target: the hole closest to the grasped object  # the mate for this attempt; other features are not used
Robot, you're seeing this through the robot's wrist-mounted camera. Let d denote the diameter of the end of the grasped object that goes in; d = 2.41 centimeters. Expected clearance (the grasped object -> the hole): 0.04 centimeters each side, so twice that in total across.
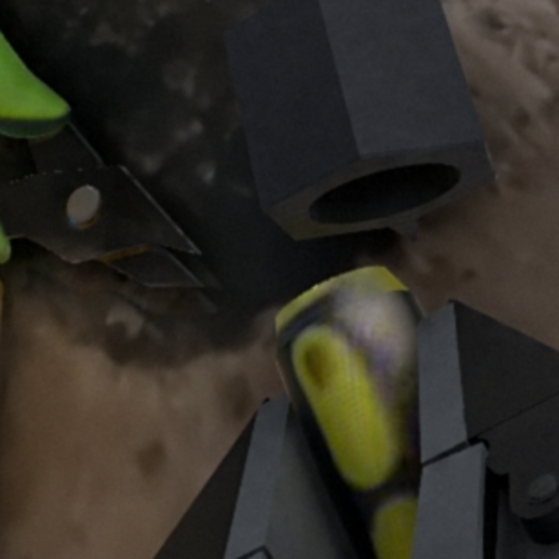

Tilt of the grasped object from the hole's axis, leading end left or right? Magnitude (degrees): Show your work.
Leading end at (327, 286)
30 mm back along its center line: (411, 477)
If it were straight, that would be at (376, 491)
The difference has a component of 37.4 px right
At about 6.9 px/mm, that's 37.4 / 6.9 = 5.4 mm
Its rear end leans asin(5.4 / 30) = 10° that way, so its leading end points left
So: 10° left

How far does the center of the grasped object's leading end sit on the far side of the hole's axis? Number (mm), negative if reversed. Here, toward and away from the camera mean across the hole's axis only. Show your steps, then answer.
Leading end at (327, 286), hole at (384, 195)
Gap along the axis ≈ 9.8 mm
Pushed straight in, it lands at (313, 227)
Its miss has a component of 13.0 px away from the camera
Scale that way ≈ 1.8 px/mm
Offset = 13.0 / 1.8 = 7.2 mm
So: 7.2
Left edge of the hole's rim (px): (306, 215)
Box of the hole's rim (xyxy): [306, 163, 461, 224]
